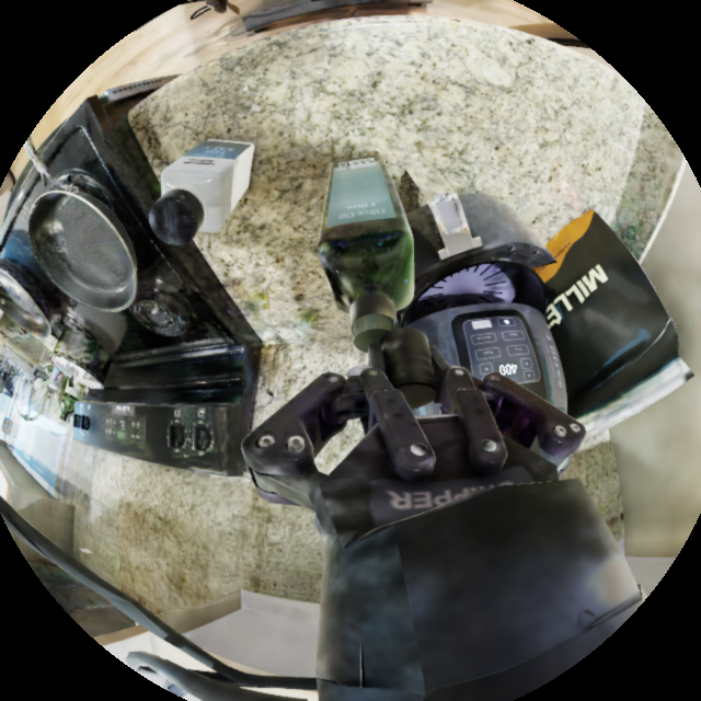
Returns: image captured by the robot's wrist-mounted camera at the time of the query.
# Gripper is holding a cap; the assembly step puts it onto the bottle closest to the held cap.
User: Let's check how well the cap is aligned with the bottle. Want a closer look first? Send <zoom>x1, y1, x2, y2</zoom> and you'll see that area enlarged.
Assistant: <zoom>320, 320, 470, 470</zoom>
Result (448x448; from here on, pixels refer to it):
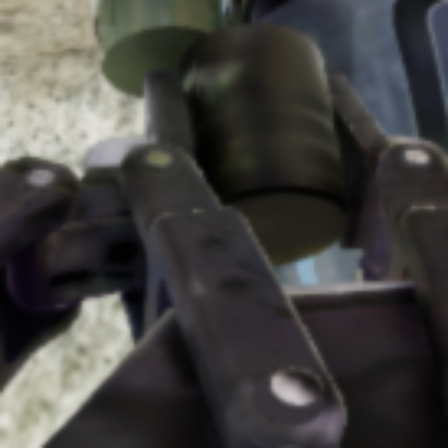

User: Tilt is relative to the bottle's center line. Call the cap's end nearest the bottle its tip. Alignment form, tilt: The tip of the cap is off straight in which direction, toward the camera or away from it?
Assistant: The tip is off straight by 5° away from the camera.

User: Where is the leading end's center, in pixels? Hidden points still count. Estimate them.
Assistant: (249, 73)

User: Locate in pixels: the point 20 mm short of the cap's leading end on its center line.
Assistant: (259, 153)

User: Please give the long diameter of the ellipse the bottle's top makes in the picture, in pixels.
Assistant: 130

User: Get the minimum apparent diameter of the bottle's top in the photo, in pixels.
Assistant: 74

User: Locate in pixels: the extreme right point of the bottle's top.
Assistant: (231, 58)

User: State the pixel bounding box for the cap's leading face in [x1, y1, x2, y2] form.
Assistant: [175, 22, 322, 116]

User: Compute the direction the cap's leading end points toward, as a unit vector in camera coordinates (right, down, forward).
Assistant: [0.02, -0.79, 0.61]

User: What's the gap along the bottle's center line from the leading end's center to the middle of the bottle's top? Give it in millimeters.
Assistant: 4.5 mm

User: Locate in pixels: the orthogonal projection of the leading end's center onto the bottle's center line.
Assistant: (167, 83)

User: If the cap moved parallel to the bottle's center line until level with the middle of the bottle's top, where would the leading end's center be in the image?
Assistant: (246, 55)

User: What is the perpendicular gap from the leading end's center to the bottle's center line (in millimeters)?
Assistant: 17.2
